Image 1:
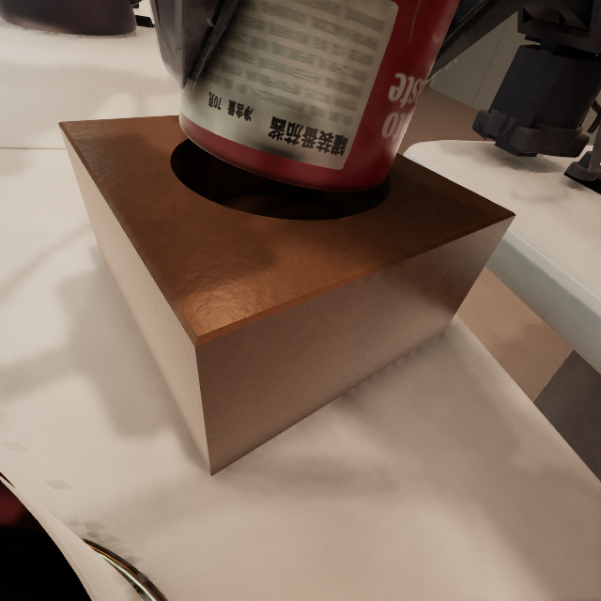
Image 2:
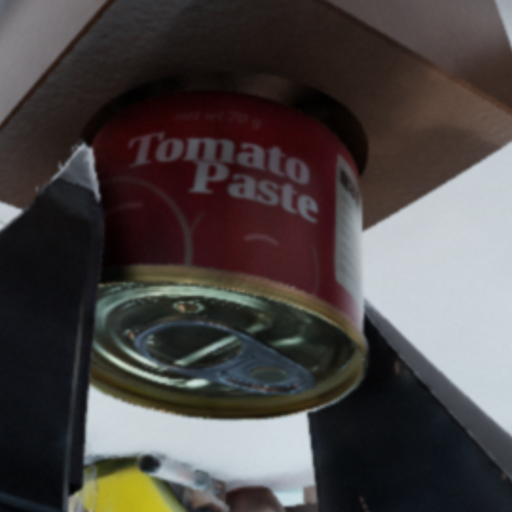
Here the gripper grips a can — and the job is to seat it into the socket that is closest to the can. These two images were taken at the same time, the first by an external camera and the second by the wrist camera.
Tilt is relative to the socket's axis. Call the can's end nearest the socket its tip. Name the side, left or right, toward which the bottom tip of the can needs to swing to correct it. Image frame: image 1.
right
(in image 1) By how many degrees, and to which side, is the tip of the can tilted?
7° to the left
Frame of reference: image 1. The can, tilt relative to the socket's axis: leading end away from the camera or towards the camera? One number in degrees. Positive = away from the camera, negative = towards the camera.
-4
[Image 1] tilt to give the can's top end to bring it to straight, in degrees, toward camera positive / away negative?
+4°
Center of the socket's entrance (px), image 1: (284, 163)
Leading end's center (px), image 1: (287, 147)
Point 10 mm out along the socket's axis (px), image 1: (288, 122)
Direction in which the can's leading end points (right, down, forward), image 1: [-0.25, 0.75, 0.60]
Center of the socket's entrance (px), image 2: (223, 164)
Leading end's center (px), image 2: (222, 181)
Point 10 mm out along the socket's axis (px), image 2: (223, 208)
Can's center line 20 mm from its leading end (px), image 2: (211, 269)
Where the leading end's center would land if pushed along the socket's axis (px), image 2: (222, 164)
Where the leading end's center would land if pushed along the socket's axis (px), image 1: (285, 163)
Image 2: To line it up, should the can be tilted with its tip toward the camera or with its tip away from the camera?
Tilt it 6° with its tip toward the camera.
